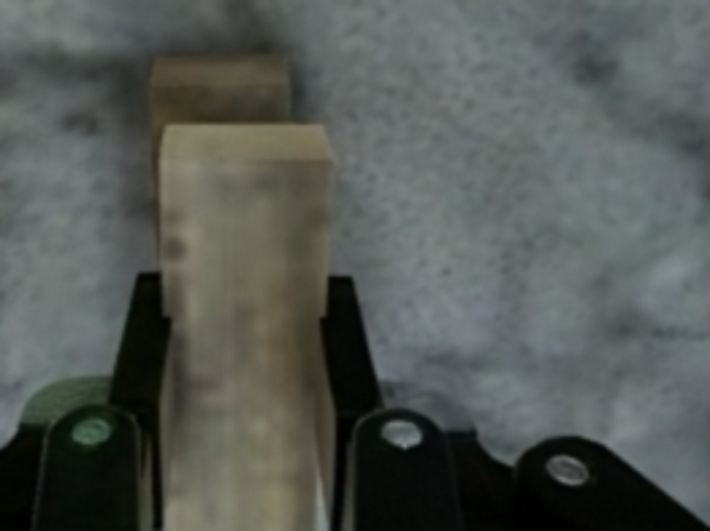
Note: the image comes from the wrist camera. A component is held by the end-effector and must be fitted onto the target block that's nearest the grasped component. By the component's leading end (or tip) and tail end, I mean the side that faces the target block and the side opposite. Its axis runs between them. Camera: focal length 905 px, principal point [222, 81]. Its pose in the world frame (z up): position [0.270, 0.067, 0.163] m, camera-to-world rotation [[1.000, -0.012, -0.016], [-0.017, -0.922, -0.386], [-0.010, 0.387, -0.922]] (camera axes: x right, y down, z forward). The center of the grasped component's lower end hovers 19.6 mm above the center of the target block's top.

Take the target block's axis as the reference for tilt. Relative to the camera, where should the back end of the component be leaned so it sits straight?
Away from the camera
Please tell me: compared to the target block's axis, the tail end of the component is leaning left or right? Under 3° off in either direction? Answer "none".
none
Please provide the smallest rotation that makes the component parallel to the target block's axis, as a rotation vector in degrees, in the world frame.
[4, 0, 0]
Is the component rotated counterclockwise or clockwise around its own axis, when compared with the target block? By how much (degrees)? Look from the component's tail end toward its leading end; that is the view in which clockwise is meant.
0.9° clockwise
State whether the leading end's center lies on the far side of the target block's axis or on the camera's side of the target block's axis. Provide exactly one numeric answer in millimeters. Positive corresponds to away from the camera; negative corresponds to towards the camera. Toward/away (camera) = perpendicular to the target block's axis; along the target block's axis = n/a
-0.6
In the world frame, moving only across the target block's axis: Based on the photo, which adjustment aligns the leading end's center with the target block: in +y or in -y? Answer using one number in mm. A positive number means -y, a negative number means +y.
0.5
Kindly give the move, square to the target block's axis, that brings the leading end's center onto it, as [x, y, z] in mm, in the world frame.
[-3.6, -0.5, 0.0]
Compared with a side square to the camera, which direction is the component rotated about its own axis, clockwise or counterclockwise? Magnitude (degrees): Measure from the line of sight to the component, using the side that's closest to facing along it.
1.2° clockwise
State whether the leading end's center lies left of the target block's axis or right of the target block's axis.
right
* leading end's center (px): [242, 325]
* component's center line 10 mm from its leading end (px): [243, 361]
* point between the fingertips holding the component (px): [243, 322]
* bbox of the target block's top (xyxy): [146, 81, 292, 416]
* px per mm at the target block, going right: 5.2
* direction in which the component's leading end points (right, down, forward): [0.01, -0.32, 0.95]
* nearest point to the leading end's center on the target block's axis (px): [222, 328]
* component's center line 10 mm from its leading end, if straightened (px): [243, 364]
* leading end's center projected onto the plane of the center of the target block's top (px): [241, 261]
